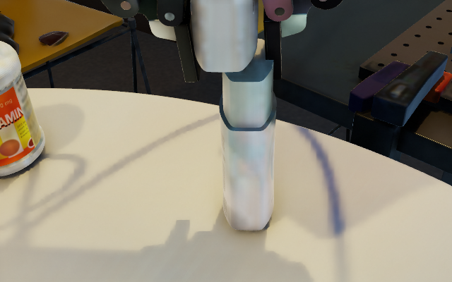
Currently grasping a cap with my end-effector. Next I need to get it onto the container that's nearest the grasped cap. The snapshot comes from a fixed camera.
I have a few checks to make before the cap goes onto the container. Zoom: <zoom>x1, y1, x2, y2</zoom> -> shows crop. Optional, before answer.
<zoom>150, 0, 310, 160</zoom>
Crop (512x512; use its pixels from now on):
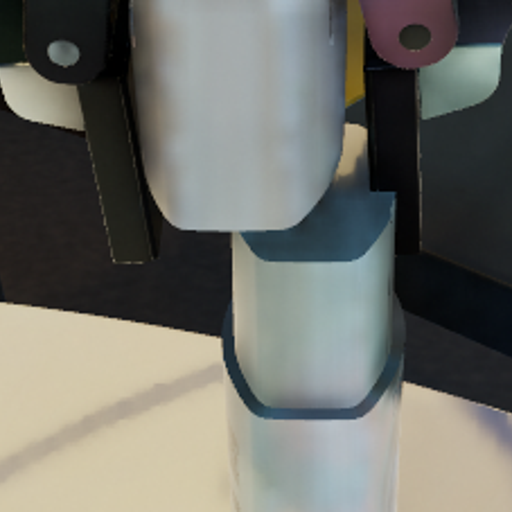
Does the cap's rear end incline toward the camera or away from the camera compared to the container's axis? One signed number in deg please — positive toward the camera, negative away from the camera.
2
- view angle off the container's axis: 59°
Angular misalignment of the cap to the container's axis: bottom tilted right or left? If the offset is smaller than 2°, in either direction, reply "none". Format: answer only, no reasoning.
none
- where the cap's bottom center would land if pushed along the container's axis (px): (245, 187)
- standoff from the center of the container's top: 7.5 mm
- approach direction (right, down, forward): [0.03, 0.77, 0.64]
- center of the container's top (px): (312, 187)
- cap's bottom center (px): (243, 142)
